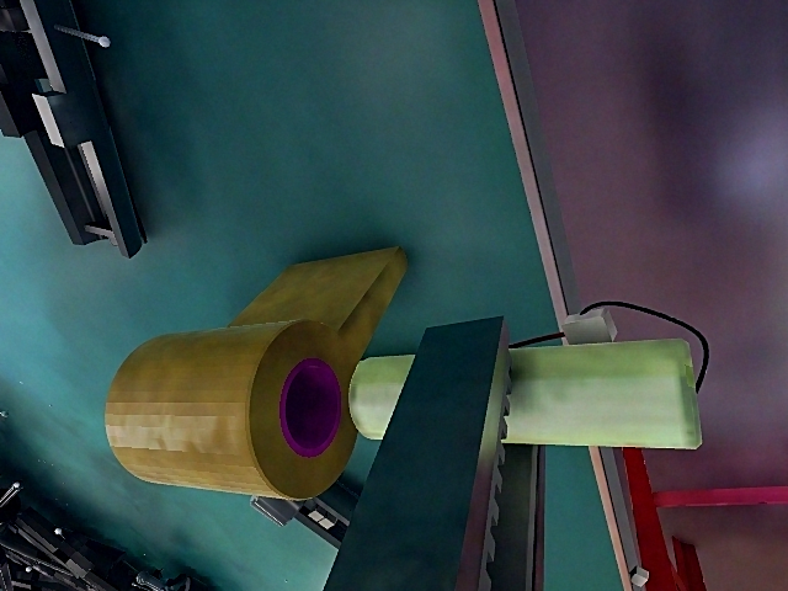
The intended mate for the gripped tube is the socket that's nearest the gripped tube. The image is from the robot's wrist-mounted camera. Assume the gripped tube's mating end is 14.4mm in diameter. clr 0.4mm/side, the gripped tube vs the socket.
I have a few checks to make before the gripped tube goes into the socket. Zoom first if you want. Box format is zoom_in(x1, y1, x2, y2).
zoom_in(180, 110, 650, 580)
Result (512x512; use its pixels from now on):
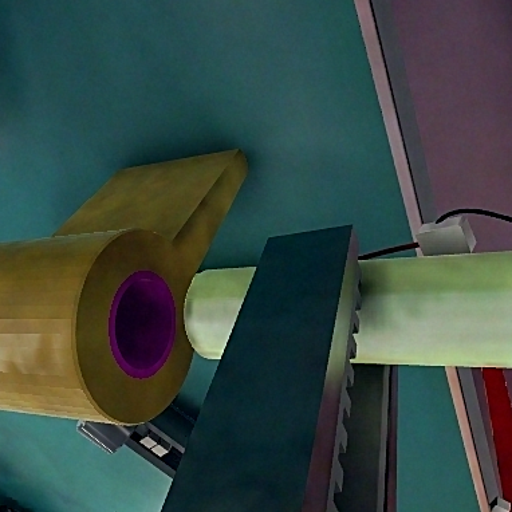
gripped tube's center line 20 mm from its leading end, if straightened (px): (316,312)
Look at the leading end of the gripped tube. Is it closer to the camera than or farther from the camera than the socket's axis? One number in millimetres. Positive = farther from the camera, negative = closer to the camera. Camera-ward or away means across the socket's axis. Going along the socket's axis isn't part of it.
3
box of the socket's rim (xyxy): [114, 278, 171, 369]
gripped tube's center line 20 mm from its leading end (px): (316,311)
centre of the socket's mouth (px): (145,323)
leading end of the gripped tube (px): (204,313)
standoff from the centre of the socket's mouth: 10 mm
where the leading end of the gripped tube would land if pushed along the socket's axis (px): (156,313)
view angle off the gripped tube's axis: 57 deg
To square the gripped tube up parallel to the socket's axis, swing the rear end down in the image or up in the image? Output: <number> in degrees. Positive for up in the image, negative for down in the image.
-1
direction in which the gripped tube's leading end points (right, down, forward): [-0.87, 0.11, 0.48]
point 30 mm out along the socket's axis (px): (308,324)
